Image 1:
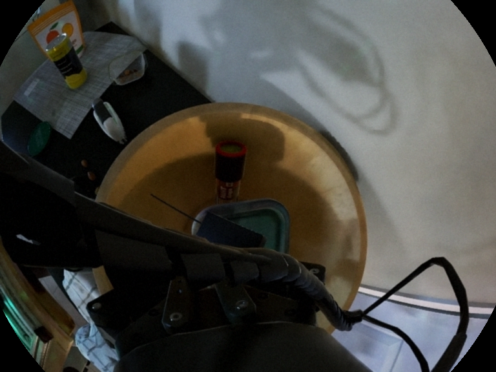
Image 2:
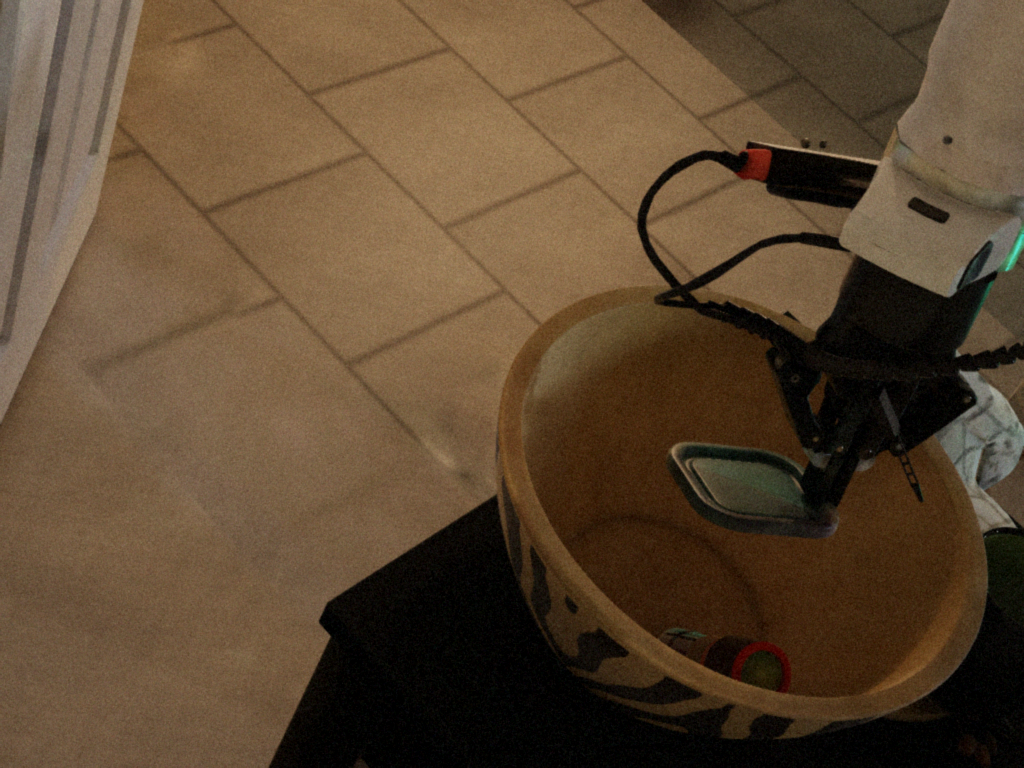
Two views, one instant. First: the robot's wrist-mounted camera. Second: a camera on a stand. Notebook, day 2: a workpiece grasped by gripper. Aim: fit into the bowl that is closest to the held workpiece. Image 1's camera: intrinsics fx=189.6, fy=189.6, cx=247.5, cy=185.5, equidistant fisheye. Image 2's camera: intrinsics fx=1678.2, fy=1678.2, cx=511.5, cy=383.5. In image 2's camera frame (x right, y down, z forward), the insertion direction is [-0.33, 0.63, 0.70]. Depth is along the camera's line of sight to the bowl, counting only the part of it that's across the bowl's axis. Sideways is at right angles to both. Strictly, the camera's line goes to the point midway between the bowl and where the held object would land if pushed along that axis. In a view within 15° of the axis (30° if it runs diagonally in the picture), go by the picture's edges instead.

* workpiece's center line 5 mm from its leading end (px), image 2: (752, 486)
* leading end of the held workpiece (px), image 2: (749, 493)
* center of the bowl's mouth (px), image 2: (708, 541)
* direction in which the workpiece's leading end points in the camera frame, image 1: [-0.30, -0.17, 0.94]
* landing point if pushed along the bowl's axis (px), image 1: (234, 243)
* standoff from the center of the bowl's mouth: 51 mm
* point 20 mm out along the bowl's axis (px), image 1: (240, 244)
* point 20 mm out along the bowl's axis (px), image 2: (722, 522)
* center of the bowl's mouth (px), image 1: (236, 243)

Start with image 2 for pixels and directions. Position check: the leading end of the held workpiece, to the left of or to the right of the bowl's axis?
right

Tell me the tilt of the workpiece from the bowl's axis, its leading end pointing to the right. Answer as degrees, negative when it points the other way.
15

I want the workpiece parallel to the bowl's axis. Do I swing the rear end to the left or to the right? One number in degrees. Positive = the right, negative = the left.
15

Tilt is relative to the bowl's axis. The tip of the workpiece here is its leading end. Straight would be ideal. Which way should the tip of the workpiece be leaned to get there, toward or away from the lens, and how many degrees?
Away from the lens, 17°

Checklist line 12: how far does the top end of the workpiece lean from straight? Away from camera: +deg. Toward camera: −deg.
17°
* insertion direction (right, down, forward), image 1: [-0.25, 0.22, 0.94]
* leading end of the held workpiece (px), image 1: (243, 247)
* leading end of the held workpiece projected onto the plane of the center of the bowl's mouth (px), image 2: (714, 542)

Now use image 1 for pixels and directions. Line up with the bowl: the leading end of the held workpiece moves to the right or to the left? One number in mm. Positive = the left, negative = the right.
-3

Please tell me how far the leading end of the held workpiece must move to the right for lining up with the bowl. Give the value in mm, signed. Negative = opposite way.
3

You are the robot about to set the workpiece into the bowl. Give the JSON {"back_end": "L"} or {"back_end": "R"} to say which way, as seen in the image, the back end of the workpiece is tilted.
{"back_end": "R"}
